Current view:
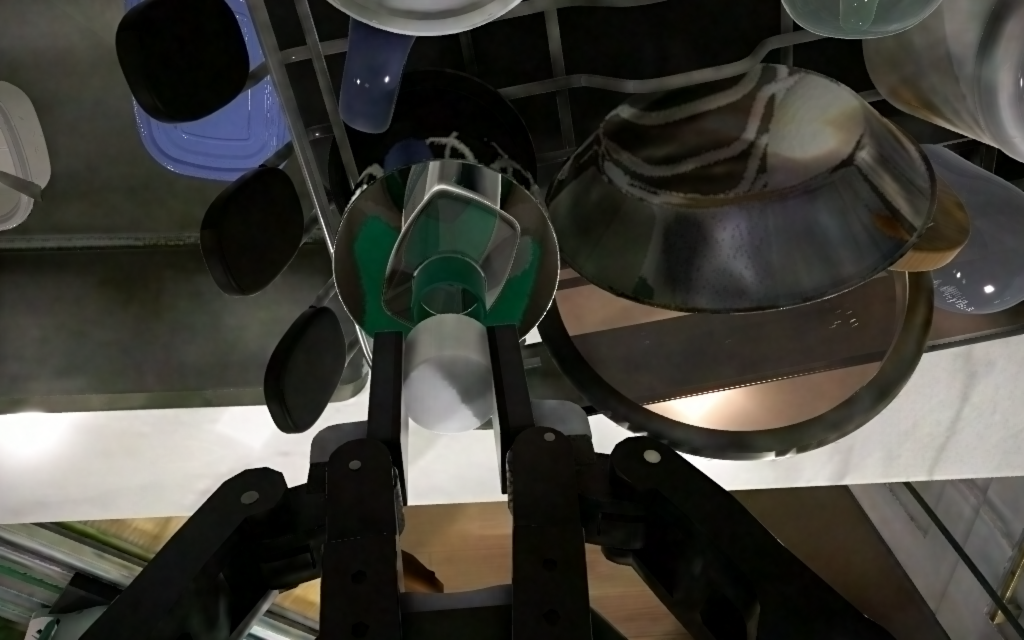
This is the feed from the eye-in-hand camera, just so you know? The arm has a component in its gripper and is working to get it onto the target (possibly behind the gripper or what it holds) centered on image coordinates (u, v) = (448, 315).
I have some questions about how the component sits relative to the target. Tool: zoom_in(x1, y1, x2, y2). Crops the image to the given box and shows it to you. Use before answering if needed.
zoom_in(340, 270, 560, 490)
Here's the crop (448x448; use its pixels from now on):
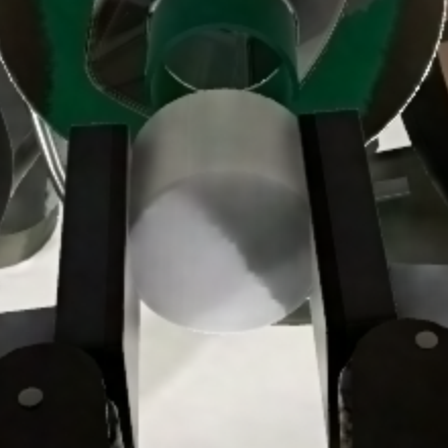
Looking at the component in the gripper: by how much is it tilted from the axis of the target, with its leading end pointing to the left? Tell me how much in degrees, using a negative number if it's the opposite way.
+0.3
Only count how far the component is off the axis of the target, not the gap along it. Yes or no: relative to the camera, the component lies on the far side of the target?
Yes
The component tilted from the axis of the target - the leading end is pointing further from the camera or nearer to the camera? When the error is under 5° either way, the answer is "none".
none
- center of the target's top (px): (221, 92)
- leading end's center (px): (223, 170)
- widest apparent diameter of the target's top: 157 px
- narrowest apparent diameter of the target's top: 135 px
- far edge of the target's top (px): (222, 159)
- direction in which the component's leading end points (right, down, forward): [-0.08, -0.51, 0.86]
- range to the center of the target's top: 19.8 cm
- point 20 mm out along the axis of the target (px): (222, 175)
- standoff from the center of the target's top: 13.7 mm
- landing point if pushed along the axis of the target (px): (223, 114)
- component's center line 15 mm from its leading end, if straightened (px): (224, 239)
